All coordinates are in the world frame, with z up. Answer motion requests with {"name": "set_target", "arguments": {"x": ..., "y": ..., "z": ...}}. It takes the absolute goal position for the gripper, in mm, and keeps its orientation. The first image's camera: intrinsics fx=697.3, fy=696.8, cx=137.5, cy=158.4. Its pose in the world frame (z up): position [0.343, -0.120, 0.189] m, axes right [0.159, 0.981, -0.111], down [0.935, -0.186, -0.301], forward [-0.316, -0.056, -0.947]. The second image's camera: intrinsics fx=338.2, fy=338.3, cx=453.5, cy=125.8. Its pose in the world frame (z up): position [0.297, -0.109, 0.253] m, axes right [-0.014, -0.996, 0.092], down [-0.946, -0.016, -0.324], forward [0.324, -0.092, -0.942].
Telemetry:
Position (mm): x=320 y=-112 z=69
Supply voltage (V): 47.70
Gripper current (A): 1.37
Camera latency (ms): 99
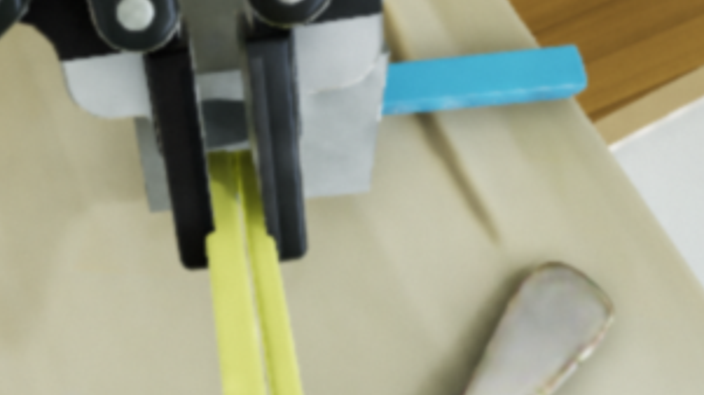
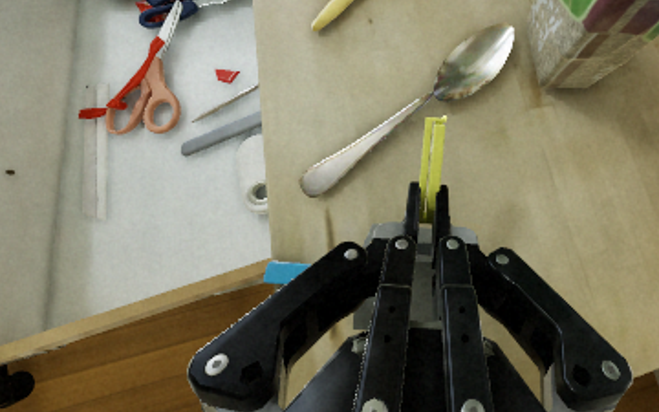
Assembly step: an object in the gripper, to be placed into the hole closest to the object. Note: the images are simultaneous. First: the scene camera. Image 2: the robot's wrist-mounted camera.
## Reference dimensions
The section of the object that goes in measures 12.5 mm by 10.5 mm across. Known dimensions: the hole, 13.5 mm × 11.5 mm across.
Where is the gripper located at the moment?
x=320 y=-112 z=69
